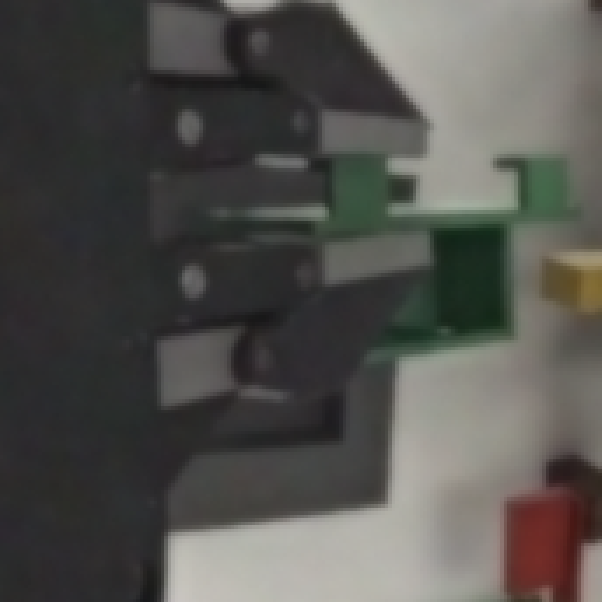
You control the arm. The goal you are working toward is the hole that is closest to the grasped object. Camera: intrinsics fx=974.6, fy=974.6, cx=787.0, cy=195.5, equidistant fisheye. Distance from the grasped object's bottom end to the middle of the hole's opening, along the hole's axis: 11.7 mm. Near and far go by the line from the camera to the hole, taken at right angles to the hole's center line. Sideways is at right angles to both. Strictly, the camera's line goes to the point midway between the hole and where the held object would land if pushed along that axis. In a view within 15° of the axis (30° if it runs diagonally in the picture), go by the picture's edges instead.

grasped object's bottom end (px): (327, 275)
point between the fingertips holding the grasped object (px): (360, 193)
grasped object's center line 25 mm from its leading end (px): (385, 283)
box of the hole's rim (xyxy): [80, 302, 353, 463]
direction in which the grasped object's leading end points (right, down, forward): [-0.83, 0.00, 0.55]
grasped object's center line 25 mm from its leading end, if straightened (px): (378, 302)
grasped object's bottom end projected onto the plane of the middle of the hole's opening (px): (306, 264)

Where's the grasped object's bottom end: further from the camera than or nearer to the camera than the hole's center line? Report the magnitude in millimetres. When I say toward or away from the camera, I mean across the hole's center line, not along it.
2.8 mm further

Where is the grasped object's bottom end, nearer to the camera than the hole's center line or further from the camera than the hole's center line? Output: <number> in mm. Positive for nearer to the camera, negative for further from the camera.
-2.8

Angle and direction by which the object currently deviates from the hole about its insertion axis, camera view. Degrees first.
4.5° counterclockwise

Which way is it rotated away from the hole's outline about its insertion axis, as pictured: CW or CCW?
CCW

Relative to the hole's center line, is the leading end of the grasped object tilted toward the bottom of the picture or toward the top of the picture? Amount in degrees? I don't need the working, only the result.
9.5 degrees down

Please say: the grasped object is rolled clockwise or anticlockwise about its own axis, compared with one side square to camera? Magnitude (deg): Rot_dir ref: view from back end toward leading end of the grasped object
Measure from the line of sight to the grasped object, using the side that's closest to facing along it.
10.6 degrees anticlockwise
